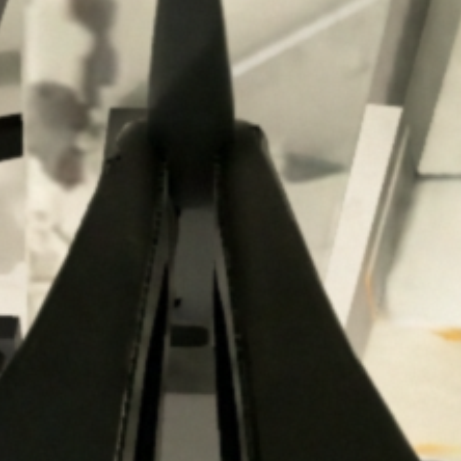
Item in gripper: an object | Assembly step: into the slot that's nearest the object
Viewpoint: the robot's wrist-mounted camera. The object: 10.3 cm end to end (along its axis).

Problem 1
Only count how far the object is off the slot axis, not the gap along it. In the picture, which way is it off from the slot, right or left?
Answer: right
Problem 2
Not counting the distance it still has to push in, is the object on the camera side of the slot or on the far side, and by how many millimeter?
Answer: On the far side, 1.8 mm.
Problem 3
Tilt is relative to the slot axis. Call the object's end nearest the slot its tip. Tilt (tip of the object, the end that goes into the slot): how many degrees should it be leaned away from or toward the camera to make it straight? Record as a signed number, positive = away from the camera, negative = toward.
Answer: -17°
